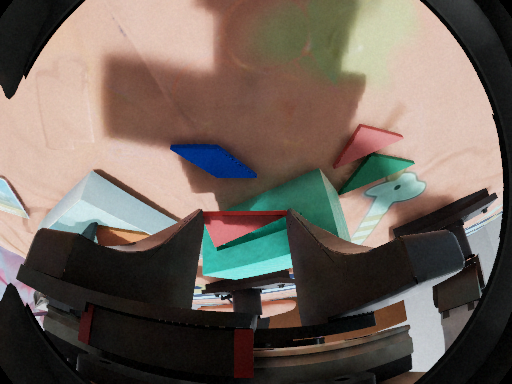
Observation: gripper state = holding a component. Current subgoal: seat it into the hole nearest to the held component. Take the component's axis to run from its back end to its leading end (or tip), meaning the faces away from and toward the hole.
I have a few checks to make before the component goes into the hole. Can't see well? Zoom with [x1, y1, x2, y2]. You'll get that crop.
[190, 110, 340, 260]
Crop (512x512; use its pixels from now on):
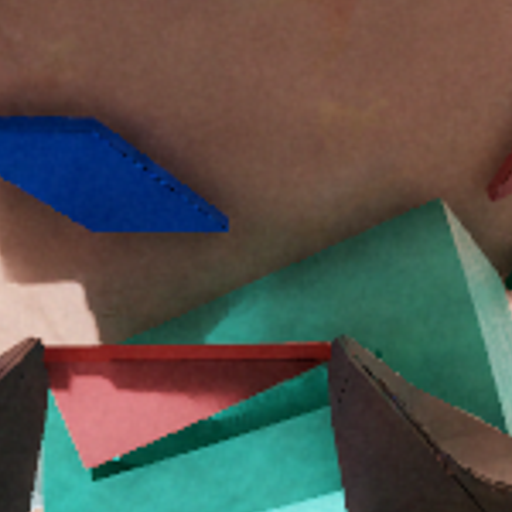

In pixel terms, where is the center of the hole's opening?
(219, 425)

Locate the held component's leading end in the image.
(191, 417)

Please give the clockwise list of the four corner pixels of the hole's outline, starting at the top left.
(90, 453), (380, 348), (388, 384), (91, 482)

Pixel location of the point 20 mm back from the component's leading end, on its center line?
(126, 390)

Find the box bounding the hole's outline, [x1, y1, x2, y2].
[90, 348, 388, 482]

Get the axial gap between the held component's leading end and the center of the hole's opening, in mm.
6.8

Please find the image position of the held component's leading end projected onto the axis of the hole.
(202, 419)

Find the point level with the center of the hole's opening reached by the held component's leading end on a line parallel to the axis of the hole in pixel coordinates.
(208, 423)

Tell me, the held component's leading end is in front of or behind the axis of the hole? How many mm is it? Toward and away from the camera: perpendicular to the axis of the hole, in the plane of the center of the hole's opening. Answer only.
3.3 mm behind

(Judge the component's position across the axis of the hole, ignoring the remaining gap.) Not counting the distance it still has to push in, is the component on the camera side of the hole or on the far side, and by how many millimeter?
On the far side, 3.3 mm.

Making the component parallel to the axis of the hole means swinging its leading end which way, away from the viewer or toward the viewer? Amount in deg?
10° away

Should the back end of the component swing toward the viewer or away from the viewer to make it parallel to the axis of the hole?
Toward
